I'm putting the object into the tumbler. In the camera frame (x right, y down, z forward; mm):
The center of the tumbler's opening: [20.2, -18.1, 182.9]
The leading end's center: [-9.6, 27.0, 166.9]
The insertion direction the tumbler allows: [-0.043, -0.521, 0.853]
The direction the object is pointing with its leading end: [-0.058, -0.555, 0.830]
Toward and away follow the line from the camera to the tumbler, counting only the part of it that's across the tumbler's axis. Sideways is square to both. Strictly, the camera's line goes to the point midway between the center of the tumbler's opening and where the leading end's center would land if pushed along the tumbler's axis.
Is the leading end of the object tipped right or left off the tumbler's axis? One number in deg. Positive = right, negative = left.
-1
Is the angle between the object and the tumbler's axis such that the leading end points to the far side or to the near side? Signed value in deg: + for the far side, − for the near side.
-2
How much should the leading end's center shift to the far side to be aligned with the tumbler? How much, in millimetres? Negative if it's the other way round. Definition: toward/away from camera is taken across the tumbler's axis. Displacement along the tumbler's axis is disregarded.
-26.1
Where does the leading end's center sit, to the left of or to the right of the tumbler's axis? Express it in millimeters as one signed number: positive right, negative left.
-34.8
